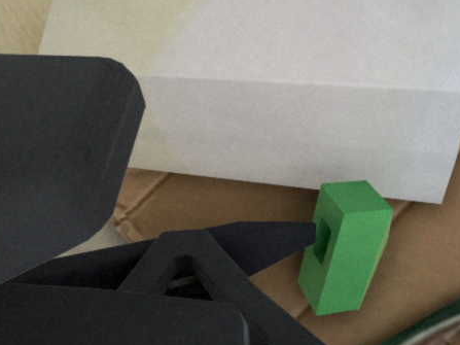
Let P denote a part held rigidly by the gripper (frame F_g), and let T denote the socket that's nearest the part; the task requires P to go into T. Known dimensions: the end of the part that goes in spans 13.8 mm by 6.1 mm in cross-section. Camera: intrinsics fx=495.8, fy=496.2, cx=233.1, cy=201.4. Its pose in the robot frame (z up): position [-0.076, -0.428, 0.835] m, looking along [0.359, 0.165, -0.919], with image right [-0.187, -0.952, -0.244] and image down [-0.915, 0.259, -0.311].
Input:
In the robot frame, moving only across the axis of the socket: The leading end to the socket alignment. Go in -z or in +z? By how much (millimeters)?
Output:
-z, 2.2 mm
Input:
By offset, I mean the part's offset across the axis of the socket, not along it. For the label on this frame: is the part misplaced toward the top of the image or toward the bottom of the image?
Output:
Top
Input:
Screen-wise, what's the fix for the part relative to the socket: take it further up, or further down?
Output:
Take it further down on the screen.
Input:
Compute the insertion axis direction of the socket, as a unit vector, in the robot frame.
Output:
[0.00, -0.88, -0.48]
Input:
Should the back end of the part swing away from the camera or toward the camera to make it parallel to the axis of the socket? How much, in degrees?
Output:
Toward, 4°
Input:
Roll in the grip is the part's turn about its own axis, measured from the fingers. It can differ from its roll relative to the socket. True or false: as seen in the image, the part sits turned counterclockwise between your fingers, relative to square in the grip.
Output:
True
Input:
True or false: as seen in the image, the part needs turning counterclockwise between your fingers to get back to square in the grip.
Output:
False
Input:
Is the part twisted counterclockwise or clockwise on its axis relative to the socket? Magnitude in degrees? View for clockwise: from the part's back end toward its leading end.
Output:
Counterclockwise, 6°
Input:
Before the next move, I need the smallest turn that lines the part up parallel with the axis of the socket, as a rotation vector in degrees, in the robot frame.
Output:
[5, 3, -5]
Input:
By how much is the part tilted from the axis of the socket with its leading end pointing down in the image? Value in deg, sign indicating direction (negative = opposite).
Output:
-7
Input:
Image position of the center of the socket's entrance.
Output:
(321, 241)
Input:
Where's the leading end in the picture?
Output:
(315, 232)
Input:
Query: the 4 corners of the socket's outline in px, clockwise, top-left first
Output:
(321, 216), (331, 230), (321, 266), (312, 251)
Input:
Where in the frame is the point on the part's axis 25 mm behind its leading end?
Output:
(247, 248)
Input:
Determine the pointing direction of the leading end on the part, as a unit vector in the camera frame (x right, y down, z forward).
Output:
[0.95, -0.21, 0.25]
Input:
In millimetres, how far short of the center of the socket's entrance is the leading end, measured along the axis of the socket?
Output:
2.7 mm
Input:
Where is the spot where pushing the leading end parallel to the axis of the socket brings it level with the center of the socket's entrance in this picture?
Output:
(322, 231)
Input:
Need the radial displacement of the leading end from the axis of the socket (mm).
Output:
3.9 mm
